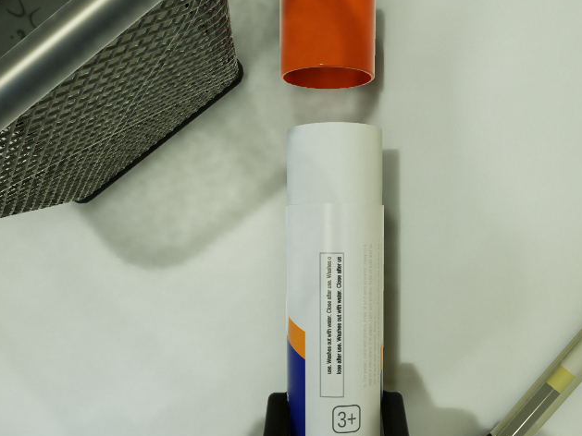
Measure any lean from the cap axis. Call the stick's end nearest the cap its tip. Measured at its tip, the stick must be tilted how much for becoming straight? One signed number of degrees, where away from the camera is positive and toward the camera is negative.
-2°
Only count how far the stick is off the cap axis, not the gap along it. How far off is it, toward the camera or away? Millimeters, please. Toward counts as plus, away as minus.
+17.7 mm
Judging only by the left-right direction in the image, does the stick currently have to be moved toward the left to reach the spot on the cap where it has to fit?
Yes
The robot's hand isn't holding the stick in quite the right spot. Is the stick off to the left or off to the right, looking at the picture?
It's off to the right.
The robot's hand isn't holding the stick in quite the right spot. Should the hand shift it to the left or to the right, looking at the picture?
It should shift it to the left.
